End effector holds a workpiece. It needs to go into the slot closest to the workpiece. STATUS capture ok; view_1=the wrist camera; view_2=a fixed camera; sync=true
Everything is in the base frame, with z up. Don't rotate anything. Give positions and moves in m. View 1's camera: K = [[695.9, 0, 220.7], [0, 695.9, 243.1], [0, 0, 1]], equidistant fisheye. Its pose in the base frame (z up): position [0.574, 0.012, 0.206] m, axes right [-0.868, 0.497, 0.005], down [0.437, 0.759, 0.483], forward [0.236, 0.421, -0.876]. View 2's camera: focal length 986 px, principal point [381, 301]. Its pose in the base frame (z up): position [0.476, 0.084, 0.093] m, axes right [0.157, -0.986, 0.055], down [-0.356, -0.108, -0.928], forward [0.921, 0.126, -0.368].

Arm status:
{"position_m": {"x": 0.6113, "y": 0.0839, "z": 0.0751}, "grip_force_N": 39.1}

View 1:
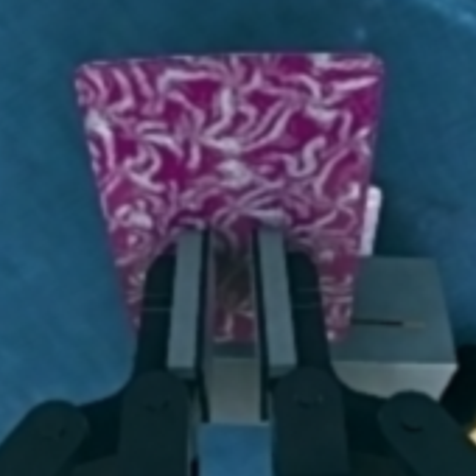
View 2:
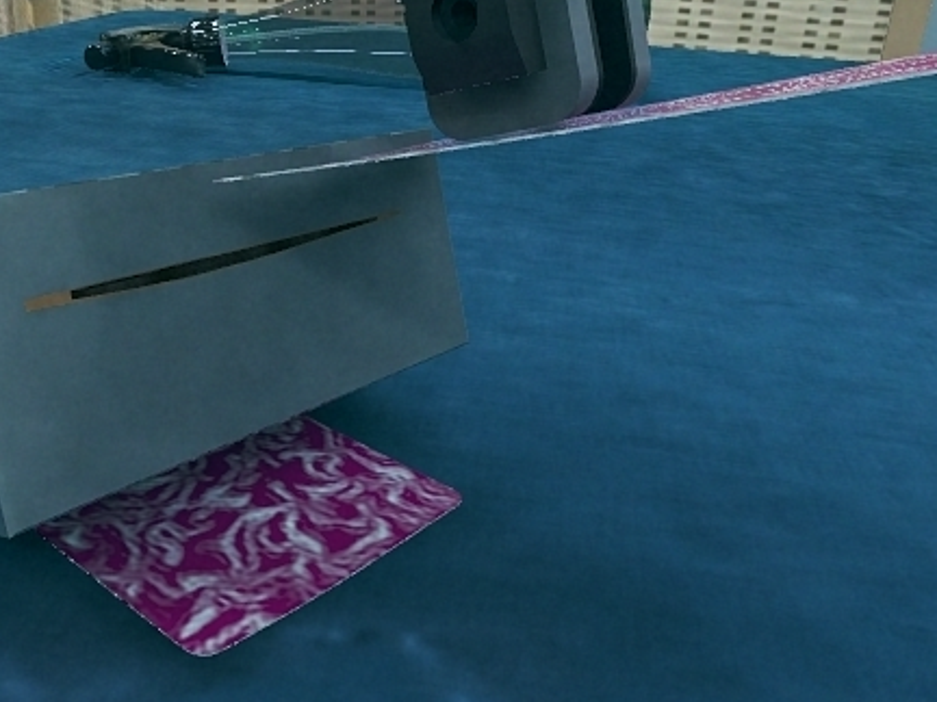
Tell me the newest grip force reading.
39.1 N
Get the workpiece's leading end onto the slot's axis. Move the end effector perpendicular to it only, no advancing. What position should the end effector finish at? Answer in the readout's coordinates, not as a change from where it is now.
{"x": 0.5933, "y": 0.0910, "z": 0.0650}
